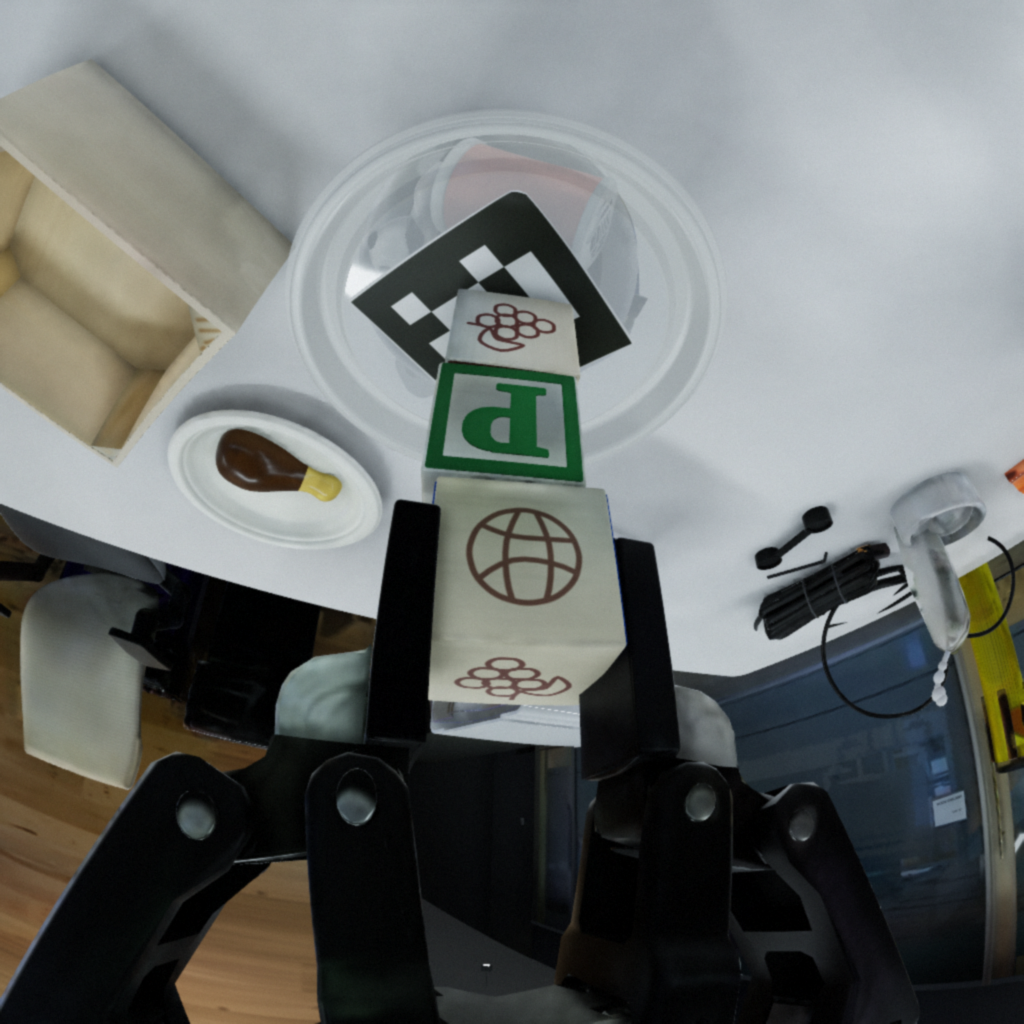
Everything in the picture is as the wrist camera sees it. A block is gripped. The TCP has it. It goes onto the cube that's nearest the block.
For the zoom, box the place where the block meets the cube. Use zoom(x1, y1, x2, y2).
zoom(330, 300, 750, 720)
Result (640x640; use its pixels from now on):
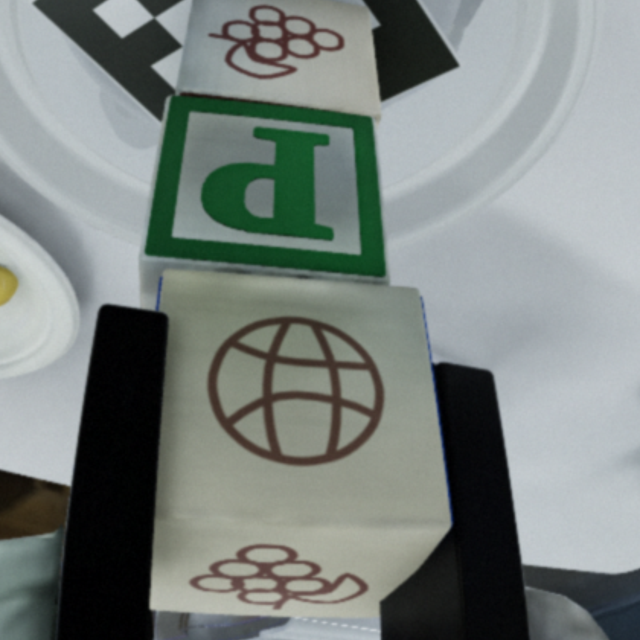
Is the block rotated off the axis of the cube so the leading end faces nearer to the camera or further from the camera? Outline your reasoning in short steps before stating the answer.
If it were straight, the block would be seen about 59° from end-on
It's seen about 54° from end-on
Its back end leans 59 - 54 = 5° nearer to the camera, so its leading end points further from the camera
Final answer: further
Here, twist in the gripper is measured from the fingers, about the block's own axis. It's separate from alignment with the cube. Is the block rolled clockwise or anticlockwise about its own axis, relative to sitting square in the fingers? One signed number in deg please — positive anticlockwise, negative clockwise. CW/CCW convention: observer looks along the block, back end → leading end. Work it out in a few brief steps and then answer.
Across its leading end, its midline runs from (161, 345) to (393, 360)
Square in the fingers, that would run from (162, 335) to (388, 369)
So it's rolled about 8° anticlockwise
Final answer: 8
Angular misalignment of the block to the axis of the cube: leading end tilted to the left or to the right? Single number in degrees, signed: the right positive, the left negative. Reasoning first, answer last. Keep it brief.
Leading end at (278, 353)
20 mm back along its center line: (279, 498)
If it were straight, that would be at (275, 504)
The difference has a component of 3.4 px to the right
At about 8.93 px/mm, that's 3.4 / 8.93 = 0.4 mm
Its back end leans asin(0.4 / 20) = 1° that way, so its leading end points to the left
Final answer: -1
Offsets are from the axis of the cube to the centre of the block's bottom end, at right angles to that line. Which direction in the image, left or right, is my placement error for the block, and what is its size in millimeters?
Right, 3.3 mm
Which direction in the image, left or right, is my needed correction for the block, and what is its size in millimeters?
Left, 3.3 mm
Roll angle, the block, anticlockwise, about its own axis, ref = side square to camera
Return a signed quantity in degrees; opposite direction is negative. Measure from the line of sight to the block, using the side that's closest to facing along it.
-7
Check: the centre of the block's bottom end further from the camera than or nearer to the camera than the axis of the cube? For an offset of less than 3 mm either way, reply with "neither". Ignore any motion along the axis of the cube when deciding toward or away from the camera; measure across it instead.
neither
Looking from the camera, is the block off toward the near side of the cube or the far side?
Near side
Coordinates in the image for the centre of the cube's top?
(253, 337)
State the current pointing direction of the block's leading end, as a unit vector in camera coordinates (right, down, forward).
[0.00, -0.78, 0.62]
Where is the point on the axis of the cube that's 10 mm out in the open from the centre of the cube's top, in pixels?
(250, 406)
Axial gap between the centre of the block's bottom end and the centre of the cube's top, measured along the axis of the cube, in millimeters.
3.3 mm
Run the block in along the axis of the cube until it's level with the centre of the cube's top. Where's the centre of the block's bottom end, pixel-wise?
(279, 331)
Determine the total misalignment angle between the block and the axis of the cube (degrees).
5 degrees
